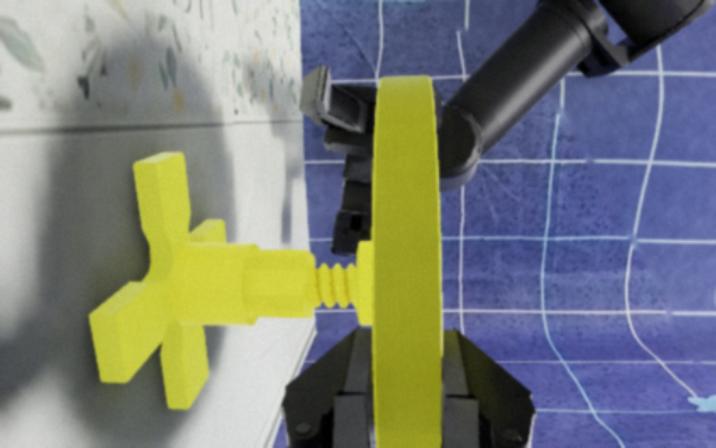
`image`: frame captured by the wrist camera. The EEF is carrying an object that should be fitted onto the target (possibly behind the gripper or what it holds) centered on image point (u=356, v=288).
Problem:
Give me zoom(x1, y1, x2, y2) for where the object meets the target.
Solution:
zoom(330, 200, 470, 340)
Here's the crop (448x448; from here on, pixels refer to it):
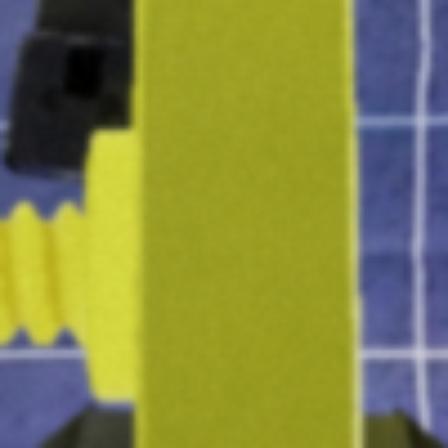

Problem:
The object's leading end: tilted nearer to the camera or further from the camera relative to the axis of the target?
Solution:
further

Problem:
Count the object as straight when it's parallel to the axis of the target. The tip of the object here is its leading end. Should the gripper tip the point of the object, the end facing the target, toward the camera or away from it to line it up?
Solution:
Toward the camera

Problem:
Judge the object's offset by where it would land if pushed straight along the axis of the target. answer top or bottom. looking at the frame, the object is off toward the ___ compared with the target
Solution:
top

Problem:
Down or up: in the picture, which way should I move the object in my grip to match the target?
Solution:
down

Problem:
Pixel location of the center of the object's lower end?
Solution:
(96, 263)

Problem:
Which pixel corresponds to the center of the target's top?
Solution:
(85, 282)

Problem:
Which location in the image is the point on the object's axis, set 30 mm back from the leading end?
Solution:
(293, 263)

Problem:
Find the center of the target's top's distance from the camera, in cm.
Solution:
25.5 cm

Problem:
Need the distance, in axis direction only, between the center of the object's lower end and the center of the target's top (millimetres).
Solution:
1.7 mm
